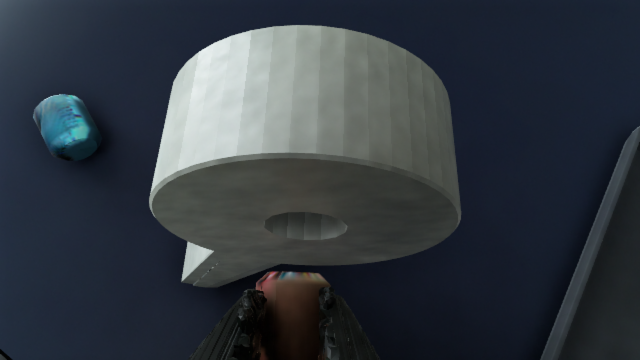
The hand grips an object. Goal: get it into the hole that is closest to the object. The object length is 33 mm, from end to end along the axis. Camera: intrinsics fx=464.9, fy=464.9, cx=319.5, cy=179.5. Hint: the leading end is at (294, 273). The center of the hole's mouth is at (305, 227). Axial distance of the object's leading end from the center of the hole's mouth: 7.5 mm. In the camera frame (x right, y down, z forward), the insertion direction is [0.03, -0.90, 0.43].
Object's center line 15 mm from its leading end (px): (291, 345)
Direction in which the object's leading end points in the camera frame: [0.03, -0.97, 0.25]
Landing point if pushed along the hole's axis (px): (295, 239)
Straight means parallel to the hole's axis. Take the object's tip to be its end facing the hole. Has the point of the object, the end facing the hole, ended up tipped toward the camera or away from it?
Toward the camera
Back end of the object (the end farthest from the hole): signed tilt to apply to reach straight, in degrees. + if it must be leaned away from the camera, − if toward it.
-11°
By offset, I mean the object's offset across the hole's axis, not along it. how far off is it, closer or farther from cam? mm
farther, 9.0 mm
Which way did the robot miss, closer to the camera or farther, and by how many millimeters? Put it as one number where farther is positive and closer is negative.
+9.0 mm
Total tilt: 11°
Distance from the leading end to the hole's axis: 9.2 mm
